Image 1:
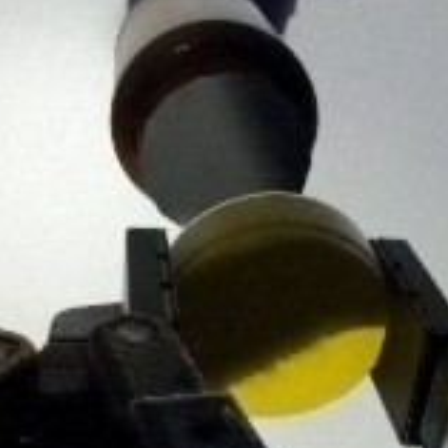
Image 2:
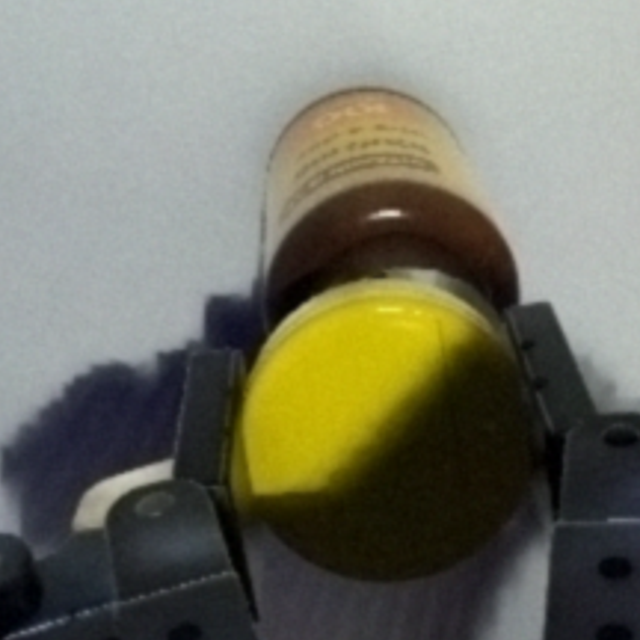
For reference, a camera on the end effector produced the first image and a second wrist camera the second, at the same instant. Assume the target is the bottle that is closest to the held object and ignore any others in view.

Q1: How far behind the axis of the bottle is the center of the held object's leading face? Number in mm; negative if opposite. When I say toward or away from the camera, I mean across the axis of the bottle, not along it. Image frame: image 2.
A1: -12

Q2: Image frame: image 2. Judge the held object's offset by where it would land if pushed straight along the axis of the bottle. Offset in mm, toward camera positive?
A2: 12 mm

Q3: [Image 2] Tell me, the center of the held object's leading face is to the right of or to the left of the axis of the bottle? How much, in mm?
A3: left, 5 mm

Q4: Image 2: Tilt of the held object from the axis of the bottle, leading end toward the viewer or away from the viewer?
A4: away

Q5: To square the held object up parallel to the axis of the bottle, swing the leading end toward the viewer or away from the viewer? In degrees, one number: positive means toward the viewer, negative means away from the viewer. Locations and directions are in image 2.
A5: 12

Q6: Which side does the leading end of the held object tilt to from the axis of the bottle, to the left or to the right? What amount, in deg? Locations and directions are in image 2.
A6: 0°

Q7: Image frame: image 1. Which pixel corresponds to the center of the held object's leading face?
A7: [267, 285]

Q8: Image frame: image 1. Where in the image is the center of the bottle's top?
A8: [226, 159]

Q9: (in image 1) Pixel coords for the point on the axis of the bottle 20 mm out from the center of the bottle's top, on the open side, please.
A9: [236, 192]

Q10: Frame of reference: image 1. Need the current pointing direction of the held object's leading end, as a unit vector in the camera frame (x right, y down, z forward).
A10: [0.03, -0.60, 0.80]

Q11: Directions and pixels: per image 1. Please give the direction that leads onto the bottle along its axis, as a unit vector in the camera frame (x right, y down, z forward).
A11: [0.04, -0.42, 0.91]

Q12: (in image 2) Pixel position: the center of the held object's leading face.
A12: [384, 414]

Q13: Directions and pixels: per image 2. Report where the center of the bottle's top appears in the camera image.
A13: [406, 366]

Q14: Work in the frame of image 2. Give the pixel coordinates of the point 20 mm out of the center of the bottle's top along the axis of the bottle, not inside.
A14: [417, 422]

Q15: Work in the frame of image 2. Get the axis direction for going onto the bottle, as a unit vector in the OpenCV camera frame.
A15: [-0.10, -0.40, 0.91]

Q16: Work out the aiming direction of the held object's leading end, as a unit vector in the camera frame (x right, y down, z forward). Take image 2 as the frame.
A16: [-0.05, -0.21, 0.98]

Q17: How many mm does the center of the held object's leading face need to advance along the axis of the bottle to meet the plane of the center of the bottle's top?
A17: 37 mm

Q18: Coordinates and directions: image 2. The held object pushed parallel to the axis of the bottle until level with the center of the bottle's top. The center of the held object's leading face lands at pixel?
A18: [368, 312]

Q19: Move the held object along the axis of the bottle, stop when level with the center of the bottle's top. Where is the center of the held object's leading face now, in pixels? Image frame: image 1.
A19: [244, 210]
